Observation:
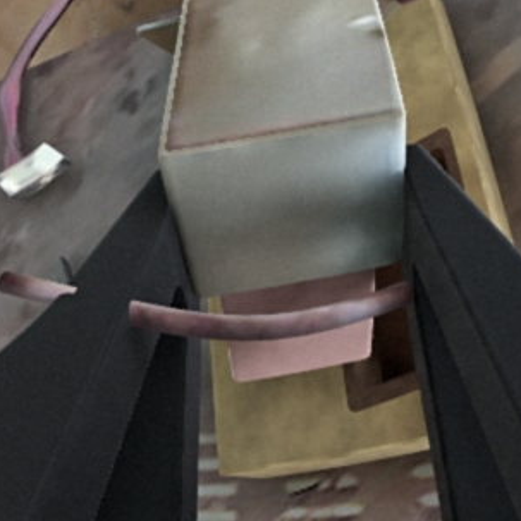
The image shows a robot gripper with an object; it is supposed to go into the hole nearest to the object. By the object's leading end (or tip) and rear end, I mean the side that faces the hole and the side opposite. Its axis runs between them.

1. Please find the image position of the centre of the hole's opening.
(402, 266)

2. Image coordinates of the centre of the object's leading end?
(298, 284)

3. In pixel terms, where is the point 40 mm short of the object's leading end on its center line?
(272, 97)

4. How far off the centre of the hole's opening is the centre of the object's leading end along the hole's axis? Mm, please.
10 mm

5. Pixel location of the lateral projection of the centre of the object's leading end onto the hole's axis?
(381, 251)

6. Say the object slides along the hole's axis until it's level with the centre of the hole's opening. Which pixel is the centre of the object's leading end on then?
(324, 297)

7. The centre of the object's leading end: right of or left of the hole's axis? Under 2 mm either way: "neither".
Left

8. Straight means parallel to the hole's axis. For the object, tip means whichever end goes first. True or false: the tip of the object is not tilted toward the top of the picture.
True

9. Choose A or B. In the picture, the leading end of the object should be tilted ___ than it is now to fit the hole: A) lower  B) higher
B

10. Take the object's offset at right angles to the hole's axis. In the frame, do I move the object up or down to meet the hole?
up

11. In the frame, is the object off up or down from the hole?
down

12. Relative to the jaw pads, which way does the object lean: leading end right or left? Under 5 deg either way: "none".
none

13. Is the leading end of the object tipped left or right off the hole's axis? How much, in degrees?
Left, 21 deg

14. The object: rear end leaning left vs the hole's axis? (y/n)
No
